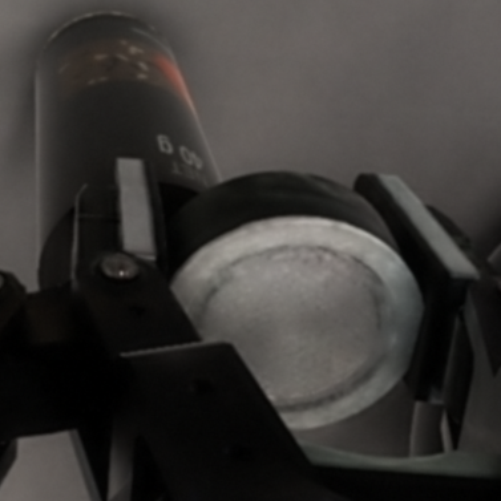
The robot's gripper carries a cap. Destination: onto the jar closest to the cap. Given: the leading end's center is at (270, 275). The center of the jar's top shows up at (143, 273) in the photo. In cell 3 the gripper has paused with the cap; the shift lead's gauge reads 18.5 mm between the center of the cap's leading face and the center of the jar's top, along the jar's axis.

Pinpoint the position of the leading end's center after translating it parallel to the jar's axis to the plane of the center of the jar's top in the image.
(244, 212)
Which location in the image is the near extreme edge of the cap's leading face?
(244, 175)
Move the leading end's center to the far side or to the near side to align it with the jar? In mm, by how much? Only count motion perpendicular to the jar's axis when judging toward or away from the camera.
far side, 7.5 mm
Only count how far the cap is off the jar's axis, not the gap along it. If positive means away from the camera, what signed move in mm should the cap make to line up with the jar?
+7.5 mm
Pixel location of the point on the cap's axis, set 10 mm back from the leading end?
(284, 319)
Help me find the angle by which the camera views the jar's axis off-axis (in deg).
38°
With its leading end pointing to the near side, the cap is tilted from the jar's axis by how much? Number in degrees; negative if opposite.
+1
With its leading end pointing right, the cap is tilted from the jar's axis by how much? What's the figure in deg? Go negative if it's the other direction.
+3
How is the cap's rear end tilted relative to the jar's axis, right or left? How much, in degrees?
left, 3°
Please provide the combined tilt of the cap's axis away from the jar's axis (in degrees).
3°
